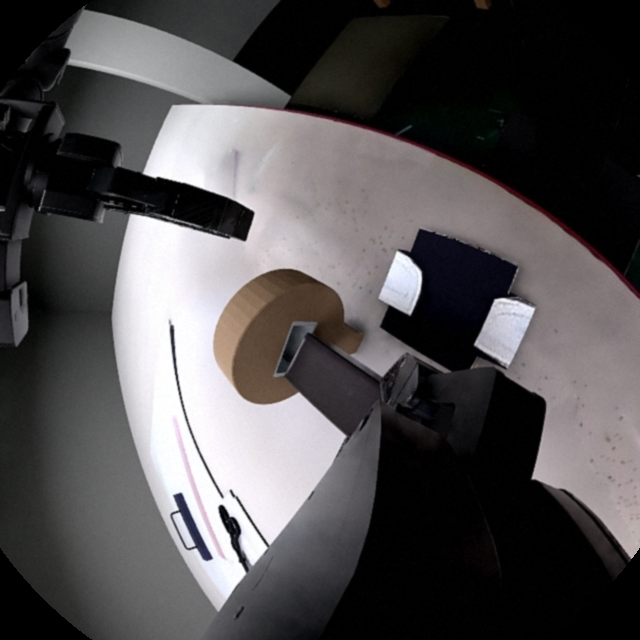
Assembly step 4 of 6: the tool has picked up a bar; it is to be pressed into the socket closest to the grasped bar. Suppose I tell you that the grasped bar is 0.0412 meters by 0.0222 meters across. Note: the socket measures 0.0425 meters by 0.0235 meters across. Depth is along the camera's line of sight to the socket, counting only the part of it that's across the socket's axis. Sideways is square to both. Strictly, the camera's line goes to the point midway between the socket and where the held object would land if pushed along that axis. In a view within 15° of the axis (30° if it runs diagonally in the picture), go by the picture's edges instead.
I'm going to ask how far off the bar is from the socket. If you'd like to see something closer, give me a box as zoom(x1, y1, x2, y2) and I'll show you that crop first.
zoom(230, 270, 380, 420)
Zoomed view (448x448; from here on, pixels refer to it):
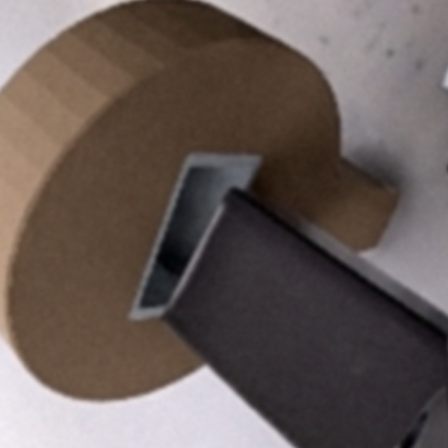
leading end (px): (221, 260)
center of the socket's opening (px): (195, 238)
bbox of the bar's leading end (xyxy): [157, 183, 282, 329]
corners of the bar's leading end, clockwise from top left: (228, 183), (282, 202), (214, 329), (157, 320)
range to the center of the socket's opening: 21.1 cm
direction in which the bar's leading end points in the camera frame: [-0.62, -0.39, 0.68]
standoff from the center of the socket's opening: 4 mm
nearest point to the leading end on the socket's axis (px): (204, 246)
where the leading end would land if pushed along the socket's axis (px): (212, 252)
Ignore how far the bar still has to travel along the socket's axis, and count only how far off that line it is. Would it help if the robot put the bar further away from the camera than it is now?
No
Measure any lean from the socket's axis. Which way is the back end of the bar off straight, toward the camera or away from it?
Toward the camera, by 7°.
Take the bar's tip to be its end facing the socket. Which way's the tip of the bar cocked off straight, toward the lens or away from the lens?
Away
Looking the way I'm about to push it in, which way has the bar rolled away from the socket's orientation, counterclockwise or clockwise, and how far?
Clockwise, 13°.
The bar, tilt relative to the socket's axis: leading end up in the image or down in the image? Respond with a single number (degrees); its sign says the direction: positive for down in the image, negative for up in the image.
0
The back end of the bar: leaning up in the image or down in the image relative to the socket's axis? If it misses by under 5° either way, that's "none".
none
